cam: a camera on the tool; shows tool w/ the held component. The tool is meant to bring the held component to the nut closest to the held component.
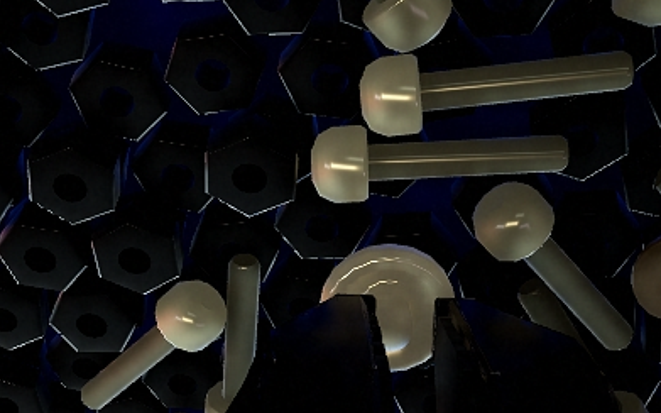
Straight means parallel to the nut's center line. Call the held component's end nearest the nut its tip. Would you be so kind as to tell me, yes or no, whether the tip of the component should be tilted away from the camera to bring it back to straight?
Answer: No
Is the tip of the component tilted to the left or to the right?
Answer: The tip is tilted to the left.
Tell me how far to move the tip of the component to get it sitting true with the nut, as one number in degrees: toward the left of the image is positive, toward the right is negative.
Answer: -5°
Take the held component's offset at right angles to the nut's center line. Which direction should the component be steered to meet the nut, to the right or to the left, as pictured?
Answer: It should be steered to the right.
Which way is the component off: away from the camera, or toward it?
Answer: away
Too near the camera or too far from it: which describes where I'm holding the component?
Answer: Too far from it.
